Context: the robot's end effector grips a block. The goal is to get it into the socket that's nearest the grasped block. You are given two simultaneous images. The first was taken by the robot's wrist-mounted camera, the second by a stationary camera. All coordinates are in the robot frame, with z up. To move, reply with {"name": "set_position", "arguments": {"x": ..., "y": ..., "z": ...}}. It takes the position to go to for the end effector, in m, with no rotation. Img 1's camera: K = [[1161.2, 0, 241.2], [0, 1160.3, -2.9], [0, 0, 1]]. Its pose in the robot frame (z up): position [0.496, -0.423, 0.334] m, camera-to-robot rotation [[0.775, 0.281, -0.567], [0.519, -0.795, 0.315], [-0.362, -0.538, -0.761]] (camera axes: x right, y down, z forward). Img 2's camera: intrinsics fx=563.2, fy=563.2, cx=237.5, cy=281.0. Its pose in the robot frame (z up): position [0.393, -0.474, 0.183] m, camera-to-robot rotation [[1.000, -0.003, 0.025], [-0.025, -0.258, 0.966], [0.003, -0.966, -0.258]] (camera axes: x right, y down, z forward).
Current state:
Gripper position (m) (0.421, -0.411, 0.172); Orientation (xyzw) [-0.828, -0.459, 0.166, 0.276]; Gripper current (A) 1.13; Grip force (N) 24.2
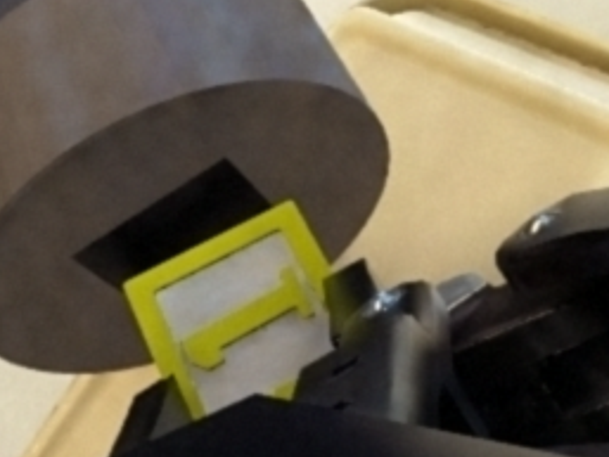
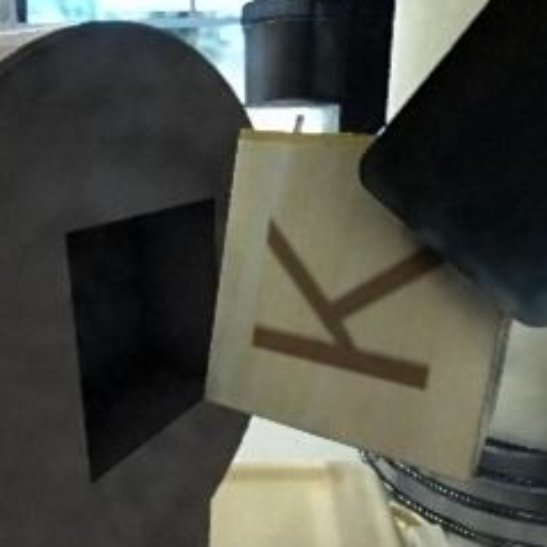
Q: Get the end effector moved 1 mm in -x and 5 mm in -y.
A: {"name": "set_position", "arguments": {"x": 0.420, "y": -0.416, "z": 0.172}}

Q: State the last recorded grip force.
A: 24.2 N
